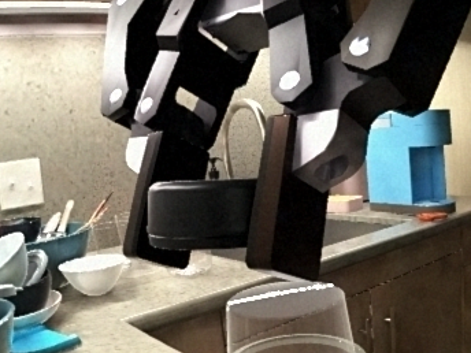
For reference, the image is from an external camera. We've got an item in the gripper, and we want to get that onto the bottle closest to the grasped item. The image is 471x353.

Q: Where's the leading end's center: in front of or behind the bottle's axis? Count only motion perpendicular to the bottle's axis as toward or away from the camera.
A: Behind
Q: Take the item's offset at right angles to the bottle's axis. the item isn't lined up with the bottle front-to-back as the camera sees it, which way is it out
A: back, away from the camera
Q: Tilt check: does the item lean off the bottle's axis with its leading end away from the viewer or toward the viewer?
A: Toward
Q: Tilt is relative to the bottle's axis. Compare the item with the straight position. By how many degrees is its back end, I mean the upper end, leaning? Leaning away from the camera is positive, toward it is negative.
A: +4.7°
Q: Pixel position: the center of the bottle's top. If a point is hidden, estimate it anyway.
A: (285, 297)
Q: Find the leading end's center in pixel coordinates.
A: (222, 240)
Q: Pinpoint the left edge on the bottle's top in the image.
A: (225, 303)
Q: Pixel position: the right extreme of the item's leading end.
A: (295, 237)
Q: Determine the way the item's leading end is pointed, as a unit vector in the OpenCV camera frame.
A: [0.03, 1.00, 0.05]
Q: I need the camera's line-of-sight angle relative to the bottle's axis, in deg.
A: 72.5
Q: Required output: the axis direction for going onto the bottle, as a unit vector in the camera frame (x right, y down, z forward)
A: [0.08, 0.99, 0.14]
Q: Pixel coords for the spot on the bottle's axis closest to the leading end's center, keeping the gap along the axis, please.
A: (279, 241)
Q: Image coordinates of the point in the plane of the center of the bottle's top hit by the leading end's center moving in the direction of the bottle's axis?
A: (228, 292)
